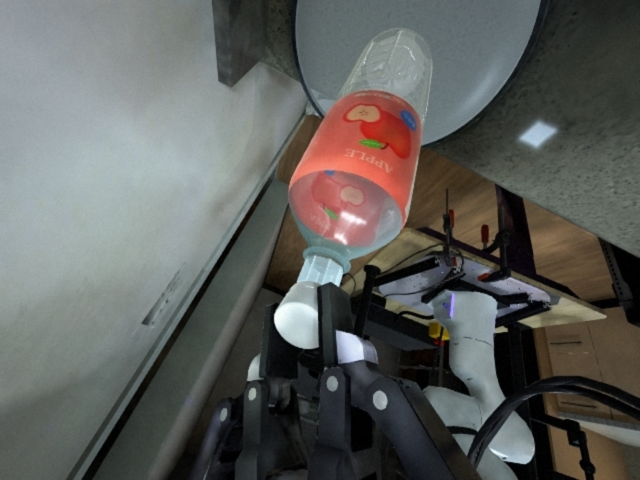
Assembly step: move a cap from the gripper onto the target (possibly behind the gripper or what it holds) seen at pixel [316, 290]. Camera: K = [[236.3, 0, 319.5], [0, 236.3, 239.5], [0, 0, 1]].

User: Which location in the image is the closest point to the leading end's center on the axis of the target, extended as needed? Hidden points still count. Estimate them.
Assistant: (311, 303)
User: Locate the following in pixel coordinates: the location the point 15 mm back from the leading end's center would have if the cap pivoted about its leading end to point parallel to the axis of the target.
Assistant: (303, 328)
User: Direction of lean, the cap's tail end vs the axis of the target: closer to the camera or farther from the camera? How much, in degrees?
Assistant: 32 deg closer
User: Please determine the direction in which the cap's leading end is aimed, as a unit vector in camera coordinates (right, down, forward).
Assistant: [0.30, -0.38, 0.87]
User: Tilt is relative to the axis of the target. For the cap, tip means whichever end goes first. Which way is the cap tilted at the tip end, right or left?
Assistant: Right
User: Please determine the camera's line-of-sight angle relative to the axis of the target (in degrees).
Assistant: 71
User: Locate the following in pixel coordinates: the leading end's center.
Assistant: (312, 303)
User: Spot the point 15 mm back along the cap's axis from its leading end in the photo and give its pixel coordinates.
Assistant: (302, 320)
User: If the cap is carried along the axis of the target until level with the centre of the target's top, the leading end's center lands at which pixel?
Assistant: (316, 290)
